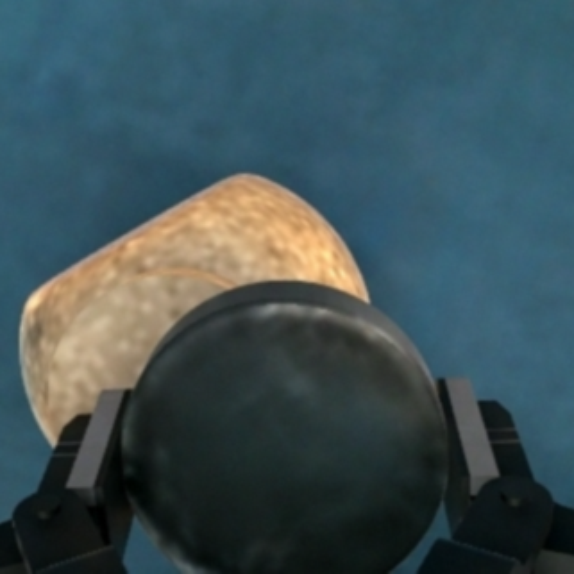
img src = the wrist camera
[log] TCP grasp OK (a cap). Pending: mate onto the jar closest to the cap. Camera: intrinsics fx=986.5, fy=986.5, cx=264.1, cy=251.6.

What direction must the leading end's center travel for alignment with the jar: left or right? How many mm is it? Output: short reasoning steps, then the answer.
Leading end at (285, 428), jar at (171, 398)
Gap along the axis ≈ 4.6 mm
Pushed straight on, it lands at (286, 421)
Its miss has a component of 116.4 px right
Scale that way ≈ 4.65 px/mm
Offset = 116.4 / 4.65 = 25.0 mm
Answer: 25.0 mm left
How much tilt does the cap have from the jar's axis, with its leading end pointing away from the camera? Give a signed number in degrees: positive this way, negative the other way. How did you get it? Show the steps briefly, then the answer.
If it were straight, the cap would be seen about 19° from end-on
It's seen about 23° from end-on
Its back end leans 23 - 19 = 4° away from the camera, so its leading end points toward the camera
Answer: -4
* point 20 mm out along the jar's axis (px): (158, 428)
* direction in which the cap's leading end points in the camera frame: [0.05, -0.22, 0.97]
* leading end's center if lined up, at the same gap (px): (168, 405)
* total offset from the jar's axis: 25.0 mm
